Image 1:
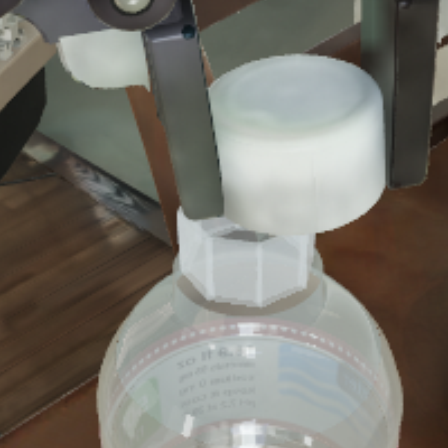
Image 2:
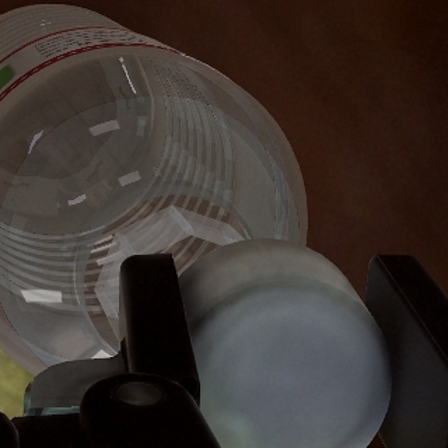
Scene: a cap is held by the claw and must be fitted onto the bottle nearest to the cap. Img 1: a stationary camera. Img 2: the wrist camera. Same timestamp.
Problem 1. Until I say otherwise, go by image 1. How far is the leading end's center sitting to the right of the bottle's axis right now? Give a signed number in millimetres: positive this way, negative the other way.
+8
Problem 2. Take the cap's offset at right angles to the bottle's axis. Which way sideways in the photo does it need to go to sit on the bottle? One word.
left
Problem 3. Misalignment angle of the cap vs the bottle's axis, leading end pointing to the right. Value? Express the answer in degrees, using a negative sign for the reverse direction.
+5
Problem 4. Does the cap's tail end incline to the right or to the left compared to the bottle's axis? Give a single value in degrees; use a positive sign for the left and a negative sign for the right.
+5
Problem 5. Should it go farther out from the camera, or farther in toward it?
Farther out from the camera, 2 mm.
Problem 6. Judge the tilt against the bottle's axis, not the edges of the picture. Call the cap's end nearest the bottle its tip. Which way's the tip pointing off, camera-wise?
Away from the camera.
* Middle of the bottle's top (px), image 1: (248, 205)
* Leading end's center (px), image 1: (296, 179)
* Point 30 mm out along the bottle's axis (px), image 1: (247, 47)
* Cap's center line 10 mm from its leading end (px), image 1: (292, 130)
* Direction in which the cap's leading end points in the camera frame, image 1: [0.08, 0.80, 0.59]
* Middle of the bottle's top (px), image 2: (193, 308)
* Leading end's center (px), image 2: (258, 340)
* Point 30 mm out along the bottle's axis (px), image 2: (249, 384)
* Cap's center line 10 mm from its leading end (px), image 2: (271, 367)
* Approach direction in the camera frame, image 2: [-0.16, -0.18, 0.97]
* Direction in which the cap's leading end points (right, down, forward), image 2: [-0.05, -0.22, 0.97]
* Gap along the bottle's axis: 6 mm
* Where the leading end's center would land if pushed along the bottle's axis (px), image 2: (246, 325)
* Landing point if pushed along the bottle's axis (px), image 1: (295, 211)
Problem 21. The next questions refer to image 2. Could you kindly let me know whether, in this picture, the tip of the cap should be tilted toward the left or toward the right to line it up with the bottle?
The tip should be tilted toward the left.
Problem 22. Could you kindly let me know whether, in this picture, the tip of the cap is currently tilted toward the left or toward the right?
The tip is tilted toward the right.
